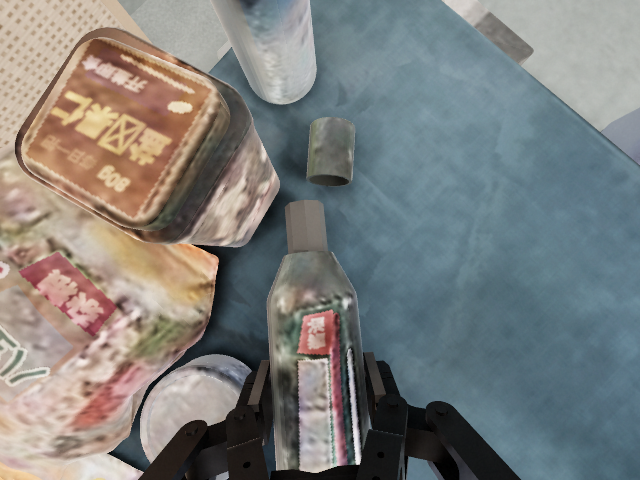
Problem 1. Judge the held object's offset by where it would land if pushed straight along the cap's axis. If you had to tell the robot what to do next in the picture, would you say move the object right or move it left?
I'd say move it right.
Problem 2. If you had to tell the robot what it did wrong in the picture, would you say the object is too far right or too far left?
I'd say it's too far left.
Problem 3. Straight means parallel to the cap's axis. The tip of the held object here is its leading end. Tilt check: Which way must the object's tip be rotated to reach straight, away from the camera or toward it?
The tip must be rotated 5° toward the camera.
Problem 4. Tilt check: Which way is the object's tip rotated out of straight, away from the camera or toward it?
The tip is rotated 5° away from the camera.
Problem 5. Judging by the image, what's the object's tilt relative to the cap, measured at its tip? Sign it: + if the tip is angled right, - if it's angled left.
-9°
